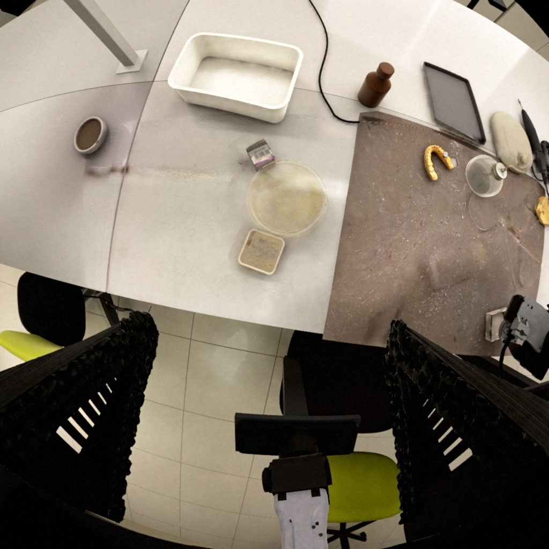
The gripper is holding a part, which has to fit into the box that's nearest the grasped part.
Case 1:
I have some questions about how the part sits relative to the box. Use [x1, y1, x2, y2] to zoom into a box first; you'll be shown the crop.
[449, 270, 549, 370]
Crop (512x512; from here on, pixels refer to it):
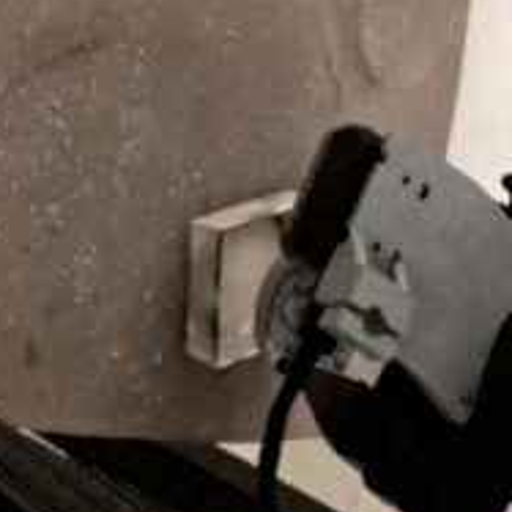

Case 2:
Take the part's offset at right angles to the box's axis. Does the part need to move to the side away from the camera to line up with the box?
No

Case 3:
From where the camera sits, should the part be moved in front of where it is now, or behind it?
in front

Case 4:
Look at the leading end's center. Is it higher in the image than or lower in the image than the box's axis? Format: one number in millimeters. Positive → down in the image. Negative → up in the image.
4

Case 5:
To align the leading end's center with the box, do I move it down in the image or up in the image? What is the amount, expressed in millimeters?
up, 4 mm

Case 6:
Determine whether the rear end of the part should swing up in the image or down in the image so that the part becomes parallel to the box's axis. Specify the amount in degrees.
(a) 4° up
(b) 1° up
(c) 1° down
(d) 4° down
d

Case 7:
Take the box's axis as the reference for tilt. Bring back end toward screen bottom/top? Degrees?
Toward screen bottom, 4°

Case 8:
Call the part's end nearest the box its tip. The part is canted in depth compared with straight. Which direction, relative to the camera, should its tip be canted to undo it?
Toward the camera

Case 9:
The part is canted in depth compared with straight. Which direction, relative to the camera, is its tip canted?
Away from the camera
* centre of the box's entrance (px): (267, 283)
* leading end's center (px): (304, 308)
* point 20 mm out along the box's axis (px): (303, 296)
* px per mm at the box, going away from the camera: 1.6
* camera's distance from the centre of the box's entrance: 57.0 cm
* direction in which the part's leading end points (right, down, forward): [0.22, 0.04, 0.97]
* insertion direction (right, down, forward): [0.02, -0.09, 1.00]
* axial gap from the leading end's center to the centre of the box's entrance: 20 mm
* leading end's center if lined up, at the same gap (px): (304, 296)
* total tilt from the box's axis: 14°
